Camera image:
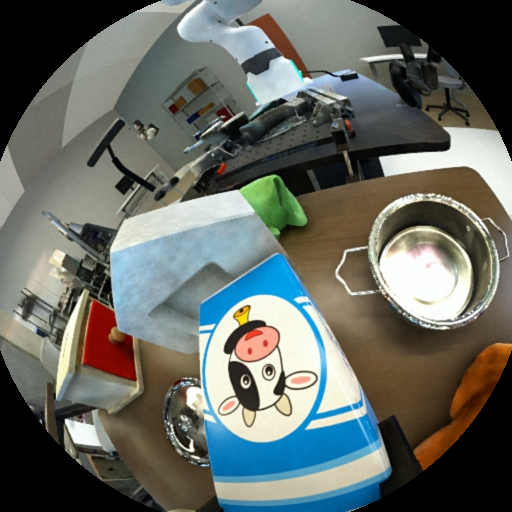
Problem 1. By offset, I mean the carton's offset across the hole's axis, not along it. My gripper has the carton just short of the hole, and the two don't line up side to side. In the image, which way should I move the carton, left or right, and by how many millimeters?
Left, 23.1 mm

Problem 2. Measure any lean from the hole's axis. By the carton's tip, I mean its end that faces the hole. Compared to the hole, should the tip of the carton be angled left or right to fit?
Left.

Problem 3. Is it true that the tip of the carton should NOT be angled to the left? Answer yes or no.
no

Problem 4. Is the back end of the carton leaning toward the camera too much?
Yes

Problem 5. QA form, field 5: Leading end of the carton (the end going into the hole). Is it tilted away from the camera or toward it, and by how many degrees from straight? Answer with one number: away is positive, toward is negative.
7°

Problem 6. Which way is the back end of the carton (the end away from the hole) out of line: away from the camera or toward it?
Toward it
